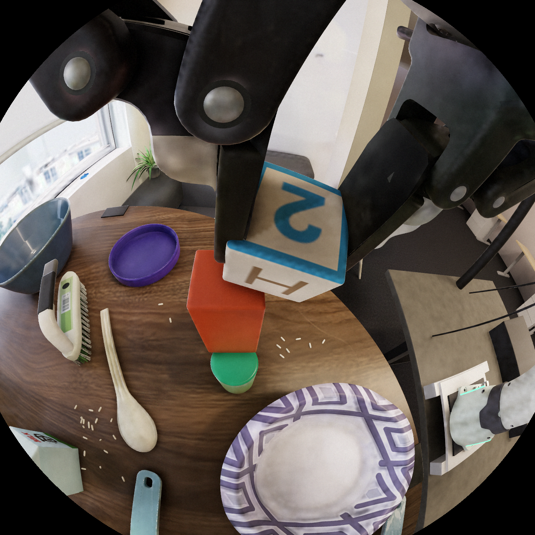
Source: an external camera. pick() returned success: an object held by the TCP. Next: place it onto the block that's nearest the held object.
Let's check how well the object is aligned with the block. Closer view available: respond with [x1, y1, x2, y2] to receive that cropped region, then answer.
[100, 150, 350, 400]
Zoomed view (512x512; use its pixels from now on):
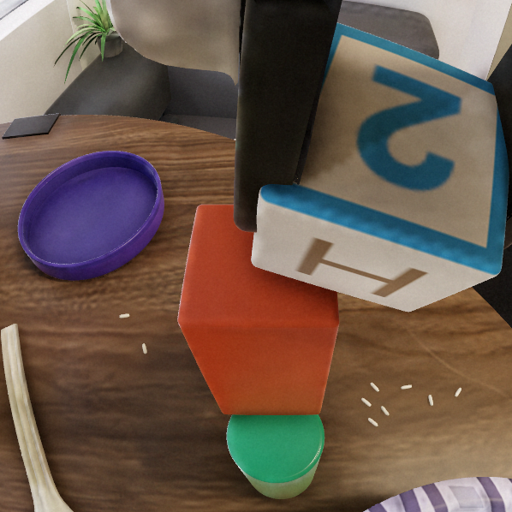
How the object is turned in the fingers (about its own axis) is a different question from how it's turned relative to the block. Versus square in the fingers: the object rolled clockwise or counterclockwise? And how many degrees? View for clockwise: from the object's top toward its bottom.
13 deg clockwise
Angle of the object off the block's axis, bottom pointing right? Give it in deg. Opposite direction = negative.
-7
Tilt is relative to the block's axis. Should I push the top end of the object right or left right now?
Left
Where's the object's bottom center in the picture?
(351, 215)
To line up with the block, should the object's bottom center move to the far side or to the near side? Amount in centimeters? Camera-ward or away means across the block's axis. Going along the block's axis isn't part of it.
0.50 cm to the near side
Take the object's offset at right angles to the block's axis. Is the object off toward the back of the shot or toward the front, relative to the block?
Toward the back
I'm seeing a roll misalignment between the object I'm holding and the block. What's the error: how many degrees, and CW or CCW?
14° CW
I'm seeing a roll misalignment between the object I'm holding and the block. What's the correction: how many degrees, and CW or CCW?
14° CCW
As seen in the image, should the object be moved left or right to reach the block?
Left
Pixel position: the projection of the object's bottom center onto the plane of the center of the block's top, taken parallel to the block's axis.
(346, 242)
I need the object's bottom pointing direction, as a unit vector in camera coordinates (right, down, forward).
[-0.23, 0.30, 0.92]
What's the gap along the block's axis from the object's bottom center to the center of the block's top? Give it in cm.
0.80 cm
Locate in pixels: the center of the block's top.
(259, 257)
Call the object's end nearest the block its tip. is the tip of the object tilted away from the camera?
yes
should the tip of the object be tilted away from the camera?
no
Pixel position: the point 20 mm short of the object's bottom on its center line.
(385, 167)
